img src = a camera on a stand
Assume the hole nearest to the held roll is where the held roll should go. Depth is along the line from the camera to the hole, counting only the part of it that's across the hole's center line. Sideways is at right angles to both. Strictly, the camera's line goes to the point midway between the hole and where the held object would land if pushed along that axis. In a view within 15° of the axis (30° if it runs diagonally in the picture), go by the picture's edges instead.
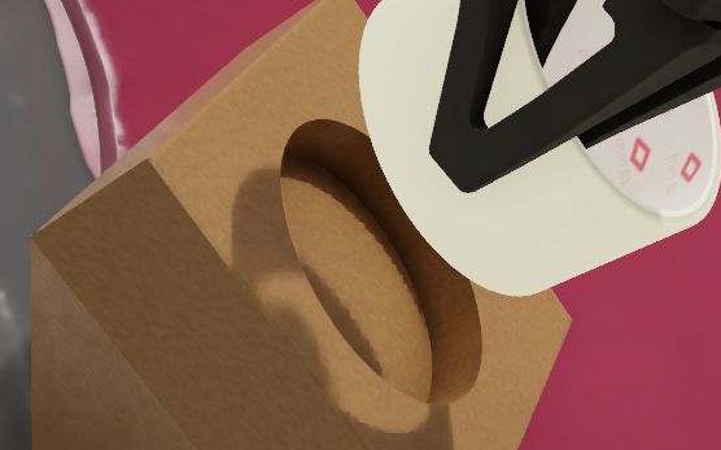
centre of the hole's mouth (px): [387, 260]
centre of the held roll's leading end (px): [472, 141]
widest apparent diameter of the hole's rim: 316 px
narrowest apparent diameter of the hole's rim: 146 px
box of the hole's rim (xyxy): [280, 119, 481, 404]
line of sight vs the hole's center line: 62°
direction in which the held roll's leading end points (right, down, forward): [-0.72, 0.29, 0.62]
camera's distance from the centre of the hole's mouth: 46.4 cm
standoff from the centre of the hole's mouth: 48.3 mm
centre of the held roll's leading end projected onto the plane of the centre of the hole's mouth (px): [331, 225]
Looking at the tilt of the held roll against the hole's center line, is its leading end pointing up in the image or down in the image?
up
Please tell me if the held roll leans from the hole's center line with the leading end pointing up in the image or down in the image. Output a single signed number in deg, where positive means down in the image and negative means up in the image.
-3
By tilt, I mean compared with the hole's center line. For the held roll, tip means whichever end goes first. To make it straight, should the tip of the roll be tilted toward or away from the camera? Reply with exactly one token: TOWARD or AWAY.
TOWARD
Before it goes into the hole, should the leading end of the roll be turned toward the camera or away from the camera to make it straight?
toward
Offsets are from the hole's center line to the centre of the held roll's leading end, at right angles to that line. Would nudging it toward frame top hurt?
Yes
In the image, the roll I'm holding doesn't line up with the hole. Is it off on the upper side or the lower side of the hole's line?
upper
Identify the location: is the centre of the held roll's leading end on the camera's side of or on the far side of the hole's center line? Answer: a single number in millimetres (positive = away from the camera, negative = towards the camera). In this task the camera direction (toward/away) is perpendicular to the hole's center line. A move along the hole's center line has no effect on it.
-18.4
